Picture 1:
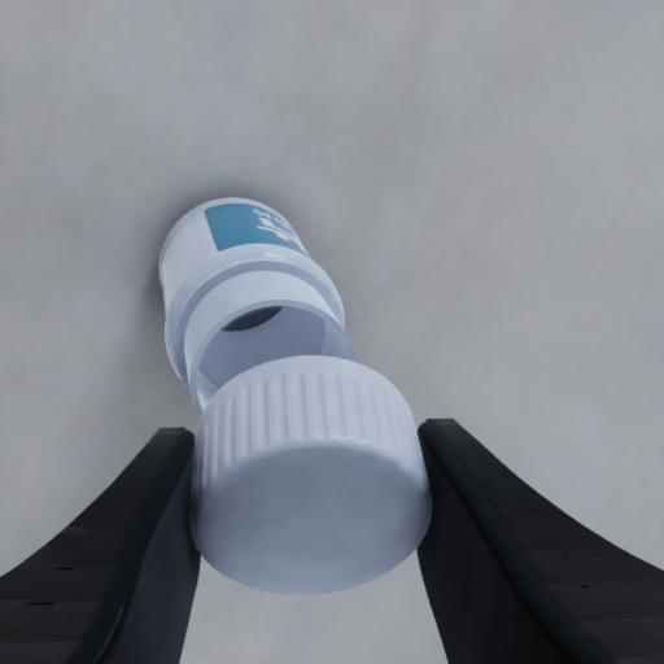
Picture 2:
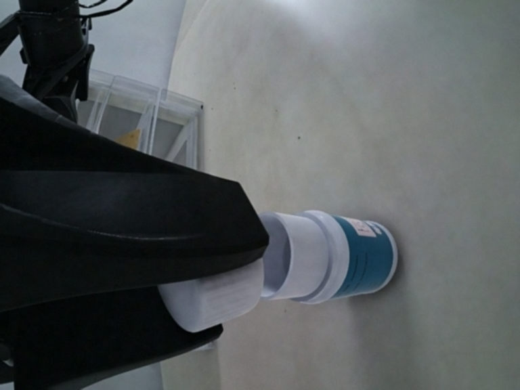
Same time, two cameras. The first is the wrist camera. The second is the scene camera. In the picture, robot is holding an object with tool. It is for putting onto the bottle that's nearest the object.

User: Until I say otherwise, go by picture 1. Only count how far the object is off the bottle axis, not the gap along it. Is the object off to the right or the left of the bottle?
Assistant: It's off to the right.

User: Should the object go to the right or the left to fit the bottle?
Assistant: It should go to the left.

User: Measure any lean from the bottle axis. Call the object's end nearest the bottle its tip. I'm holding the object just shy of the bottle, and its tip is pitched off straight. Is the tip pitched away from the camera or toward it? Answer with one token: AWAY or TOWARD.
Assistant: TOWARD

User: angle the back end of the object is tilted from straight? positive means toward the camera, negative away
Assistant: -11.0°

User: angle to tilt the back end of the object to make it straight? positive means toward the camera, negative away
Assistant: +11.0°

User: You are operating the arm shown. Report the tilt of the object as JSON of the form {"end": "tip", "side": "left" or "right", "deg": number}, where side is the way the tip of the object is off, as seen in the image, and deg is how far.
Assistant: {"end": "tip", "side": "right", "deg": 11.8}

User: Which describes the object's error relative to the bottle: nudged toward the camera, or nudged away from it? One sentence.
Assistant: It's nudged away from the camera.
